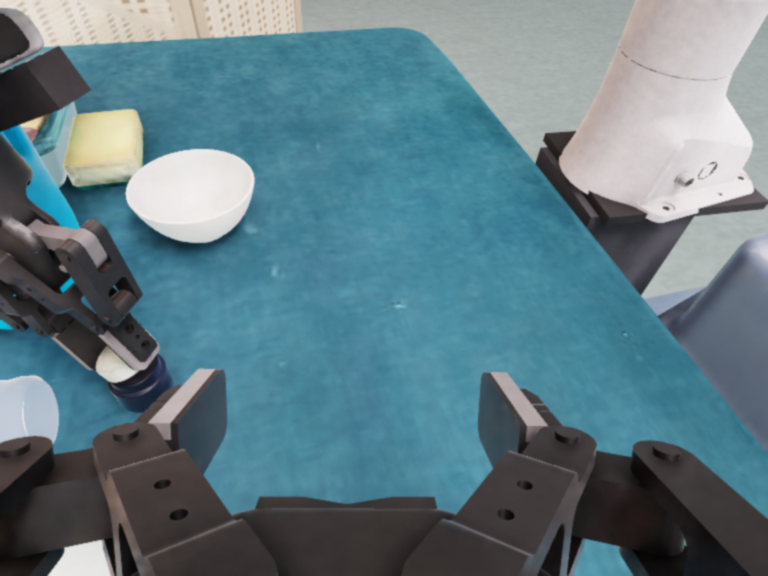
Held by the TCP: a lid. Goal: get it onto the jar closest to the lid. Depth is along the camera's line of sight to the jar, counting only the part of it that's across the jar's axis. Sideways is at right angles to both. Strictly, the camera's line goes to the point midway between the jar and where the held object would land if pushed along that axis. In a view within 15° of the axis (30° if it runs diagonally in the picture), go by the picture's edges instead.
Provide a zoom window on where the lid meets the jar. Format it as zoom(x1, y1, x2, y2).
zoom(90, 310, 190, 410)
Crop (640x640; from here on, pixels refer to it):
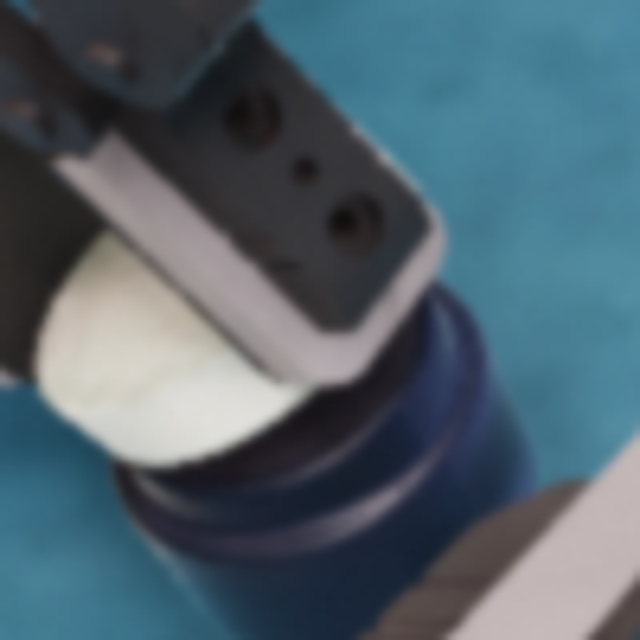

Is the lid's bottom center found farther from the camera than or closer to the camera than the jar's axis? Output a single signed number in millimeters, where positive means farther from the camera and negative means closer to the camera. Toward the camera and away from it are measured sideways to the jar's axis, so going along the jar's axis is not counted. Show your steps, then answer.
Bottom at (266, 311), jar at (269, 354)
Gap along the axis ≈ 9.8 mm
Pushed straight on, it lands at (295, 360)
Its miss has a component of 17.7 px closer to the camera
Scale that way ≈ 6.98 px/mm
Offset = 17.7 / 6.98 = 2.5 mm
So: -2.5

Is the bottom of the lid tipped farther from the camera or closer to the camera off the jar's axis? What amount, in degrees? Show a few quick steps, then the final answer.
Bottom at (266, 311)
10 mm back along its center line: (201, 256)
If it were straight, that would be at (234, 259)
The difference has a component of 23.6 px farther from the camera
At about 7.11 px/mm, that's 23.6 / 7.11 = 3.3 mm
Its top leans asin(3.3 / 10) = 19° that way, so its bottom points closer to the camera
So: 19 deg closer

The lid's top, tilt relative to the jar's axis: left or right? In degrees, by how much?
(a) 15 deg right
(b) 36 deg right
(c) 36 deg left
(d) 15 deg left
d
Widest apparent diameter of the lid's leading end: 403 px
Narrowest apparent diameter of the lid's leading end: 181 px
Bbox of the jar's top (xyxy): [101, 227, 433, 490]
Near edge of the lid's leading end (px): (301, 405)
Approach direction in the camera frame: [-0.05, 0.66, 0.75]
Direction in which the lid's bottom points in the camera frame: [0.36, 0.68, 0.64]
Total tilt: 25 deg
